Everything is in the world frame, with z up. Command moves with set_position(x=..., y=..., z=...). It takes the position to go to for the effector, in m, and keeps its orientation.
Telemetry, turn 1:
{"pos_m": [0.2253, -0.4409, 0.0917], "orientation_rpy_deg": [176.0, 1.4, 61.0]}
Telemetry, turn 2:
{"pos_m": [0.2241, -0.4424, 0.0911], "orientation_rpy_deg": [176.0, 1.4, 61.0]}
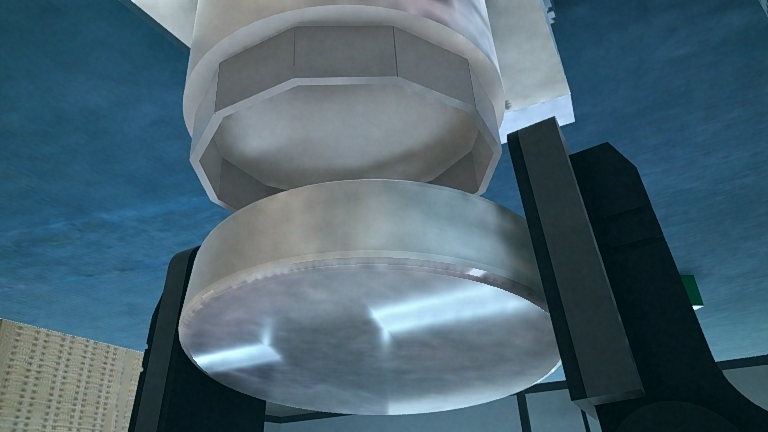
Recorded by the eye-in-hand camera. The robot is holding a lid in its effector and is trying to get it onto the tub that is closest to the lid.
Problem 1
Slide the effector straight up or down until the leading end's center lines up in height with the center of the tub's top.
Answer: set_position(x=0.2241, y=-0.4424, z=0.0728)
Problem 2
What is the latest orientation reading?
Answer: [176.0, 1.4, 61.0]
